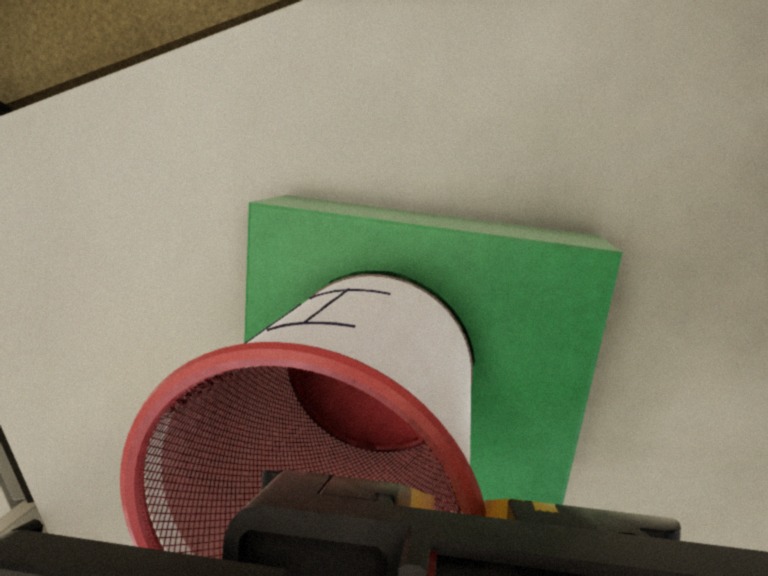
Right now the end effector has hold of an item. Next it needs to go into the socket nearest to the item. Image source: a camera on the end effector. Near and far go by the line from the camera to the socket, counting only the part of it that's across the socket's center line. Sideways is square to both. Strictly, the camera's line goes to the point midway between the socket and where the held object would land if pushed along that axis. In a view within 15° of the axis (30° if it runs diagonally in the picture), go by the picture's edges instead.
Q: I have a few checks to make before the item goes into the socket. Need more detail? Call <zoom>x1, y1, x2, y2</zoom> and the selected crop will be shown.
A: <zoom>160, 130, 560, 530</zoom>
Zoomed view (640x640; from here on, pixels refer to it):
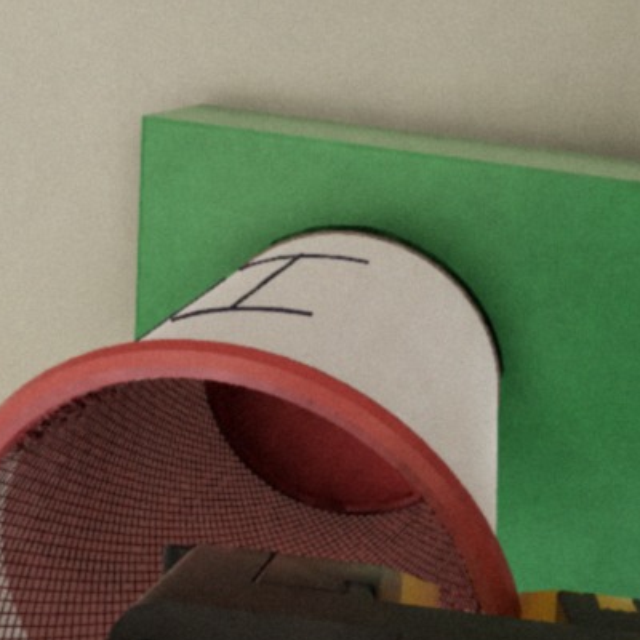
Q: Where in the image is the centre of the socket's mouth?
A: (348, 374)
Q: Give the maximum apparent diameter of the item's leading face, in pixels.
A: 304 px
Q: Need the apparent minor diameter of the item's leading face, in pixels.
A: 274 px
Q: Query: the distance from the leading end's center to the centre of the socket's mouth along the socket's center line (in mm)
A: 11 mm
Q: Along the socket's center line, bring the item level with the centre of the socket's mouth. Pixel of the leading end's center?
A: (354, 362)
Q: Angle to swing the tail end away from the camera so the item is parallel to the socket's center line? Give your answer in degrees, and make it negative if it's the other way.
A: 0
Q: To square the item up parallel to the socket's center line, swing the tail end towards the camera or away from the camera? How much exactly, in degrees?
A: 0°
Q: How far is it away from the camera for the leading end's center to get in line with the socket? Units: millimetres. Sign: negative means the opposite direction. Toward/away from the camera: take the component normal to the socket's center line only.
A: 4
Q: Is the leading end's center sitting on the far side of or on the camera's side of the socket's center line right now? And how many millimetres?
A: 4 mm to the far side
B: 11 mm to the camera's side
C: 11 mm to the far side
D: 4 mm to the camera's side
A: D
